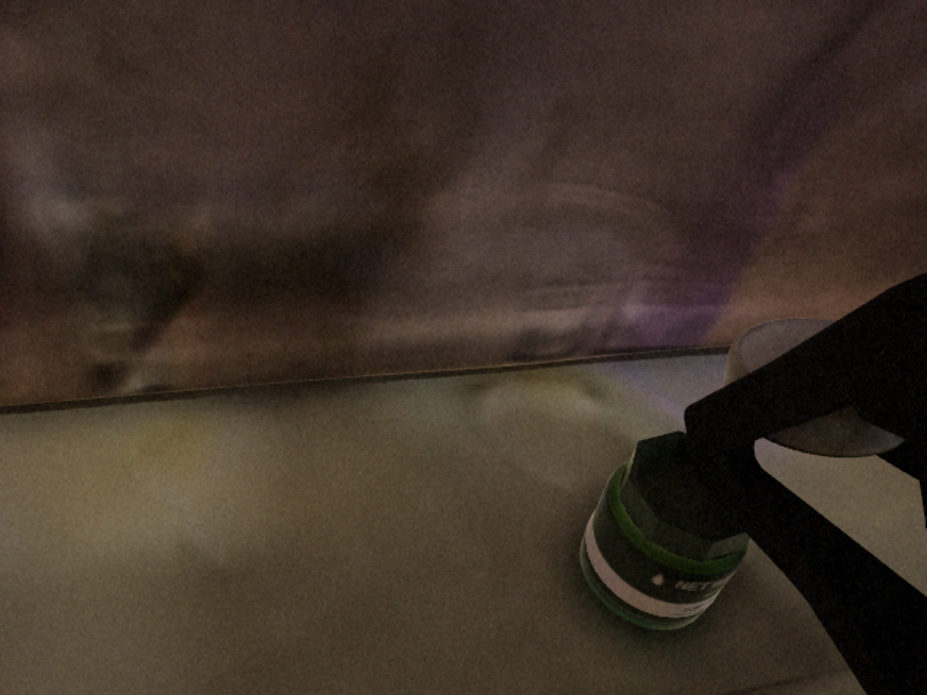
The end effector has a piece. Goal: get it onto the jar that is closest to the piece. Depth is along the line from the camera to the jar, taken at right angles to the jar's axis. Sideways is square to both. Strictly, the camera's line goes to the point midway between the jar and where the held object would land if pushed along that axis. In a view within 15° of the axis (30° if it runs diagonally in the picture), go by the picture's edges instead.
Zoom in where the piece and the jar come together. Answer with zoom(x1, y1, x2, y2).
zoom(437, 170, 927, 660)
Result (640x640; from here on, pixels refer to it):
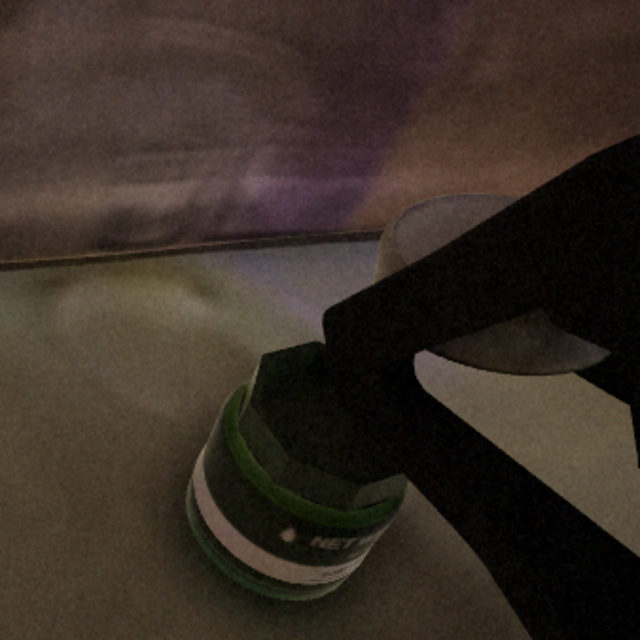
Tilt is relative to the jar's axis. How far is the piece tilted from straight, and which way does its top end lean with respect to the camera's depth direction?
2 degrees, top end away from the camera
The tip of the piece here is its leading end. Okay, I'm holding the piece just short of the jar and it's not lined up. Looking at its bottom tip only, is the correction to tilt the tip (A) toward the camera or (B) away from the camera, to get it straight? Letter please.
B
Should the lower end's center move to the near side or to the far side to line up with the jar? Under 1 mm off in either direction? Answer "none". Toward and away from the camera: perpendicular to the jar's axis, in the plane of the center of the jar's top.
Near side
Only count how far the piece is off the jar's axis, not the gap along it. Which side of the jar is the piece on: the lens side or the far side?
the far side
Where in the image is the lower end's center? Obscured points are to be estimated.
(493,305)
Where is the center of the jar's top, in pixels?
(337,409)
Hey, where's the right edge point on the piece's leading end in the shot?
(621,340)
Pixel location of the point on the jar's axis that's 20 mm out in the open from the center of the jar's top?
(391,315)
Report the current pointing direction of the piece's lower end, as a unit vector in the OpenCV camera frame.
[0.04, 0.86, 0.50]
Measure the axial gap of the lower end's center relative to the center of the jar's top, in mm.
21.0
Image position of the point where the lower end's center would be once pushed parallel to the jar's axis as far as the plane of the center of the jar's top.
(429,402)
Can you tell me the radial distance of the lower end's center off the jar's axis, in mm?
15.6
